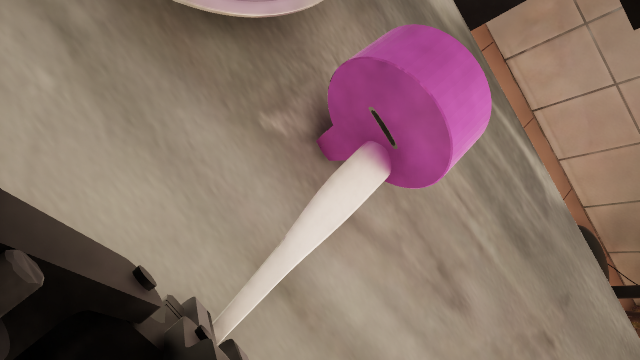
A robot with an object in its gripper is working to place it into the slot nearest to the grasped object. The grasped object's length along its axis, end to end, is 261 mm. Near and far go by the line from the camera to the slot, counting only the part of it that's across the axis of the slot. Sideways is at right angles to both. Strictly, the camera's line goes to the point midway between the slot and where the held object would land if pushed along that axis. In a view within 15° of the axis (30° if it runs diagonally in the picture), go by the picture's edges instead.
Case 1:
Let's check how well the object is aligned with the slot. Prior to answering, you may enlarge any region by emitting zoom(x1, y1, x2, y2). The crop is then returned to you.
zoom(240, 70, 440, 270)
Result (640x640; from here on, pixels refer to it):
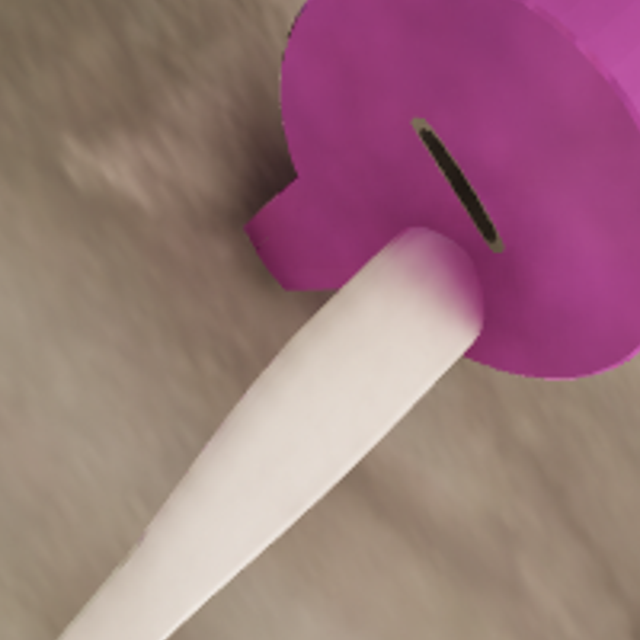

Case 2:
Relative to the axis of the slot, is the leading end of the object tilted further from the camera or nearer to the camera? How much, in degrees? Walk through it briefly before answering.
Leading end at x=465, y=256
50 mm back along its center line: x=221, y=521
If it were straight, that would be at x=197, y=501
The difference has a component of 3.6 px nearer to the camera
At about 3.85 px/mm, that's 3.6 / 3.85 = 0.9 mm
Its tail end leans asin(0.9 / 50) = 1° that way, so its leading end points further from the camera
So: Further, 1 deg

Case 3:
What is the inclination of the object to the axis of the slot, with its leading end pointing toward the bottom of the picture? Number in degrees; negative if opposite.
-4

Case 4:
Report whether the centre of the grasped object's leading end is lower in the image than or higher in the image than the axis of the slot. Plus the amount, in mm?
Lower, 7.1 mm

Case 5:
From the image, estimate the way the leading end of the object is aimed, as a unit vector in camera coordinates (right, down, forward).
[0.60, -0.61, 0.52]

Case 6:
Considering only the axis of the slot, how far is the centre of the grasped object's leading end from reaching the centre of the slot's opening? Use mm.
7.3 mm

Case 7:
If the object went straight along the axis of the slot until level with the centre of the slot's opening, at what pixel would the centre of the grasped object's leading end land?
x=498, y=225
